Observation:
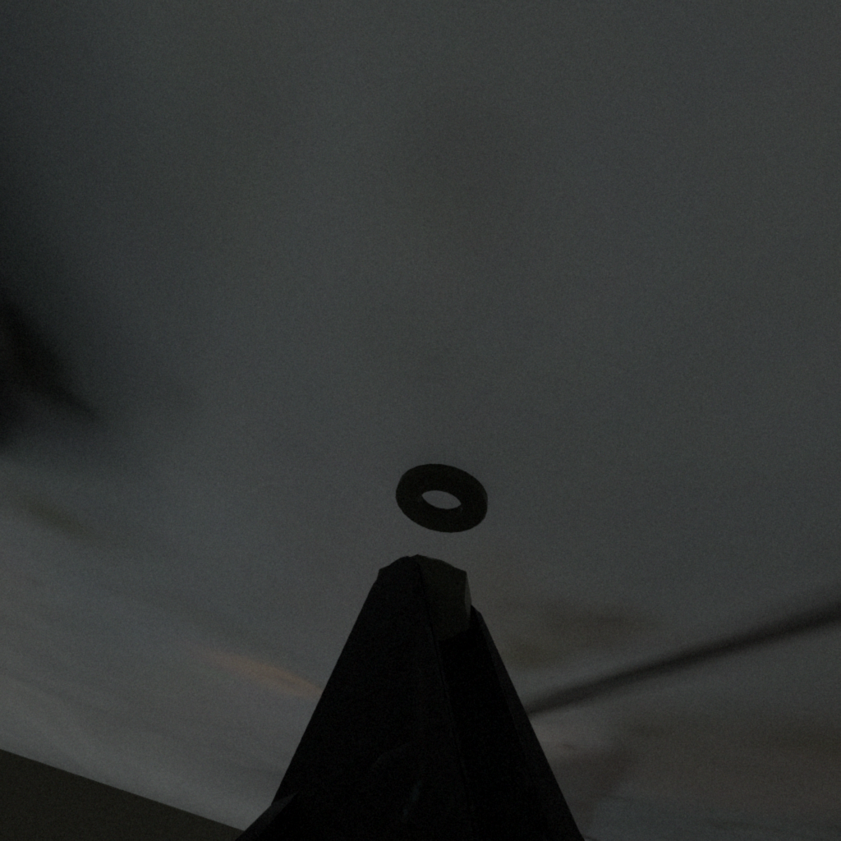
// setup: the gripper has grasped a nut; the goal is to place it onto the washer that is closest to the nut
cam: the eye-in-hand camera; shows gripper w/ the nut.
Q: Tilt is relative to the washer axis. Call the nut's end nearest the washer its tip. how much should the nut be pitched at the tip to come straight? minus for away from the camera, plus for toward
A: +4°

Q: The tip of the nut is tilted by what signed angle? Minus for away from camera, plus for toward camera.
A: -4°

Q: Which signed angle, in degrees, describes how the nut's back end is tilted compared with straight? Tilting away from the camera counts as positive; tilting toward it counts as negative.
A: -4°

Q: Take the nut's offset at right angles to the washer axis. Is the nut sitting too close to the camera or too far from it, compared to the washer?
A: Too far

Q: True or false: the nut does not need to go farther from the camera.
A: True

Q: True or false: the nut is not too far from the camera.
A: False

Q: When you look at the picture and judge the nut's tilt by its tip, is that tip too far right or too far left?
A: The tip is too far left.

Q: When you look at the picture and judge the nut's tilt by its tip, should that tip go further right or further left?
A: The tip should go further right.
